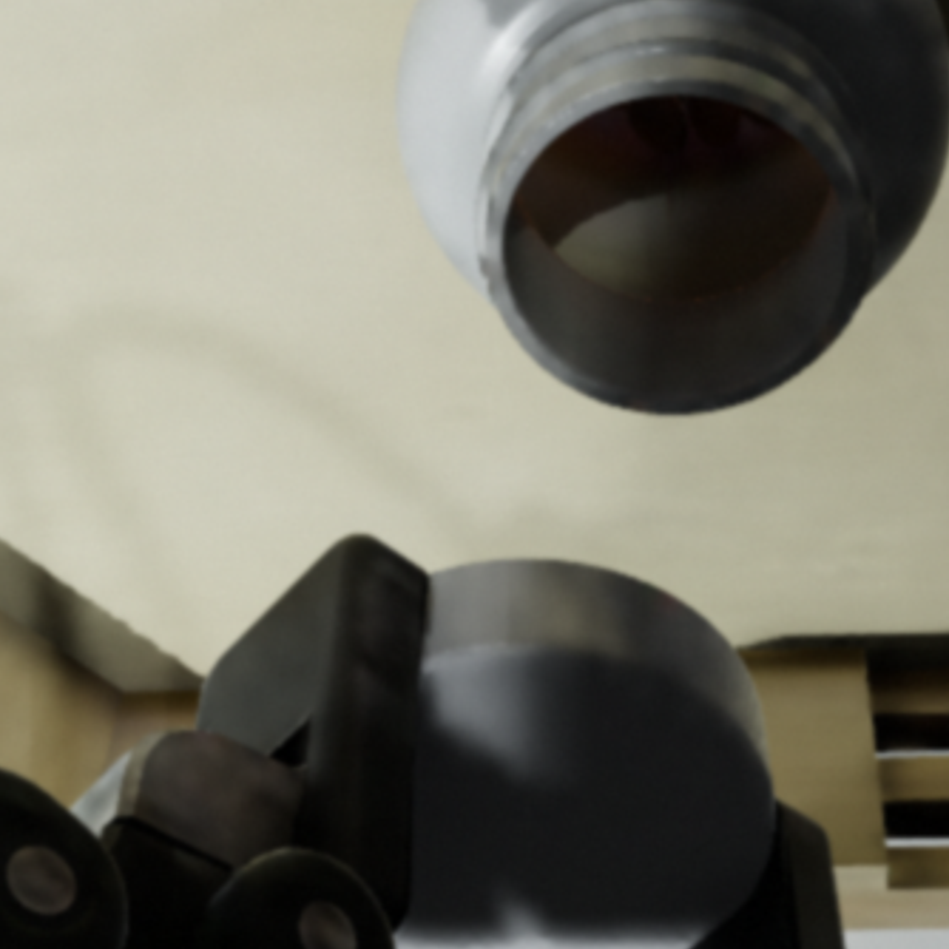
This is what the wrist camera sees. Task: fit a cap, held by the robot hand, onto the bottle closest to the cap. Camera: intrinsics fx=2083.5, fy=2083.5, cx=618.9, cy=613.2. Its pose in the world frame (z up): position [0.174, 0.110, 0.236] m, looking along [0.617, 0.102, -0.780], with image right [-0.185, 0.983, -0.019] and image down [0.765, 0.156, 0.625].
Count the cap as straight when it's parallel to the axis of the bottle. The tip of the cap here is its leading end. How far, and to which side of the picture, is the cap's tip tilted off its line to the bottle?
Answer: 3.7° to the left
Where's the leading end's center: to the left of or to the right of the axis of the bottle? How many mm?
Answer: 11 mm left
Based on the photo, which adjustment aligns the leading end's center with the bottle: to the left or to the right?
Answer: Right
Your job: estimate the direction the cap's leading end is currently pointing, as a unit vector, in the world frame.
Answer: [0.01, -0.06, -1.00]
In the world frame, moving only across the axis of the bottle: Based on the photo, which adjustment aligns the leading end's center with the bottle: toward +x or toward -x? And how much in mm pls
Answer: 27 mm -x
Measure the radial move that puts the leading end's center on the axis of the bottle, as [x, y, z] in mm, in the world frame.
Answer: [-27.1, 7.4, 0.0]
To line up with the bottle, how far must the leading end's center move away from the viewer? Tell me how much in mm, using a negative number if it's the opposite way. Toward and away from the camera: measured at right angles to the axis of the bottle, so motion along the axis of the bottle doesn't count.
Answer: -26
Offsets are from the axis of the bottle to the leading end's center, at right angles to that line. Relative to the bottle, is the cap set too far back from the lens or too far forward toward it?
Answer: Too far back from the lens, 26 mm.
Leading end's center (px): x=524, y=747
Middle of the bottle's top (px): x=674, y=257
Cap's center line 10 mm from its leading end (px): x=526, y=831
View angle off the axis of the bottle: 29.0°
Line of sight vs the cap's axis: 42.7°
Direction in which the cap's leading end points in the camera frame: [-0.05, -0.63, 0.78]
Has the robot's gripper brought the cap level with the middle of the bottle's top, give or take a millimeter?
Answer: No
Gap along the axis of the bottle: 39 mm
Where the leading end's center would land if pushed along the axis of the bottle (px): x=546, y=481
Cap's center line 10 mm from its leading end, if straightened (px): x=518, y=830
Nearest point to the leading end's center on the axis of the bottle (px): x=675, y=506
